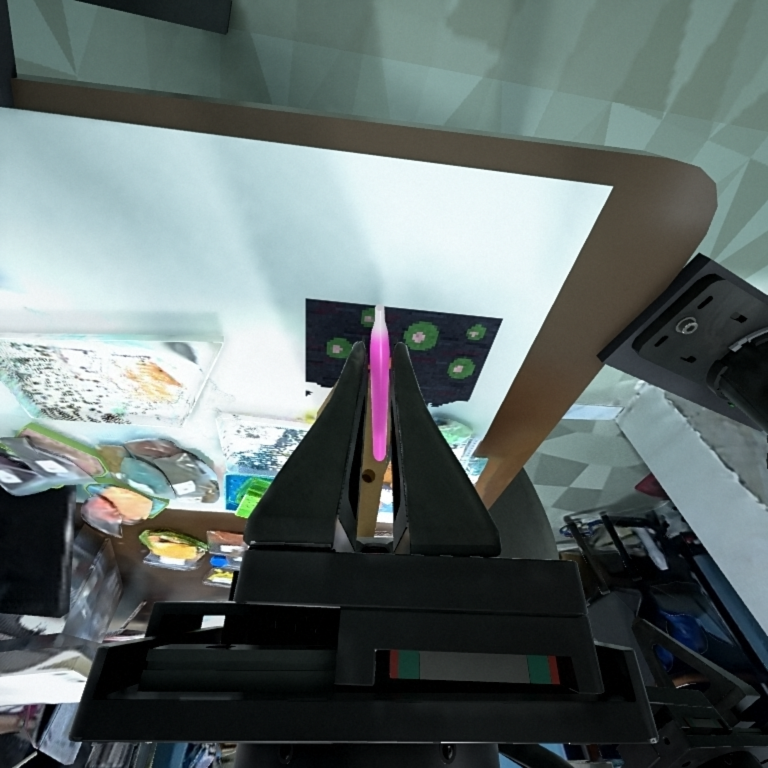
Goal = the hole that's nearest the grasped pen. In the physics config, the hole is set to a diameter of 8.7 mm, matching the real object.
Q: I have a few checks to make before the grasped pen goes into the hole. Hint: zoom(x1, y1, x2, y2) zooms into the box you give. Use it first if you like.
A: zoom(330, 430, 430, 530)
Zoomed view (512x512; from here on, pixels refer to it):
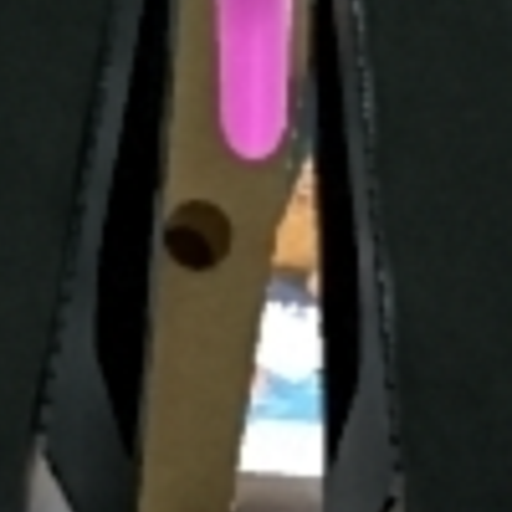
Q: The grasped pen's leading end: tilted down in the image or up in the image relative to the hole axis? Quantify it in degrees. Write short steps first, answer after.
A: Leading end at [253, 133]
30 mm back along its center line: [254, 19]
If it were straight, that would be at [305, 58]
The difference has a component of 38.1 px up in the image
At about 9.51 px/mm, that's 38.1 / 9.51 = 4.0 mm
Its tail end leans asin(4.0 / 30) = 8° that way, so its leading end points down in the image
So: Down, 8 deg
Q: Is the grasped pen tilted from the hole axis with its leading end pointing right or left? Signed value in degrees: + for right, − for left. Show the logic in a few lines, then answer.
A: Leading end at [253, 133]
30 mm back along its center line: [254, 19]
If it were straight, that would be at [305, 58]
The difference has a component of 49.7 px left
At about 9.71 px/mm, that's 49.7 / 9.71 = 5.1 mm
Its tail end leans asin(5.1 / 30) = 10° that way, so its leading end points right
So: +10
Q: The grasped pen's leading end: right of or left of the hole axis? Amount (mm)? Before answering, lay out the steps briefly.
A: Leading end at [253, 133], hole at [198, 235]
Gap along the axis ≈ 24.0 mm
Pushed straight in, it lands at [221, 181]
Its miss has a component of 22.0 px right
Scale that way ≈ 7.88 px/mm
Offset = 22.0 / 7.88 = 2.8 mm
So: Right, 2.8 mm
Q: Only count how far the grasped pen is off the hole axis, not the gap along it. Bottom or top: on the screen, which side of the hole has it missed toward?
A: top
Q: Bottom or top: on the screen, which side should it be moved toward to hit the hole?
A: bottom
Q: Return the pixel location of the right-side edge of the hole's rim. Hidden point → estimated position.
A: [233, 236]
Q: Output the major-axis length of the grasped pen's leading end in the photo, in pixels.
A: 56 px
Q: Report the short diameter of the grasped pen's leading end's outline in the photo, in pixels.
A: 52 px
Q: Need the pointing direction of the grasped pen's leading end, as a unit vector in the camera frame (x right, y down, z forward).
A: [-0.01, 0.55, 0.83]
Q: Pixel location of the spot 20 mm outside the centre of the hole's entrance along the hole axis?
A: [223, 199]
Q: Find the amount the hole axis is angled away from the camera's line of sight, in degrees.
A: 14 deg
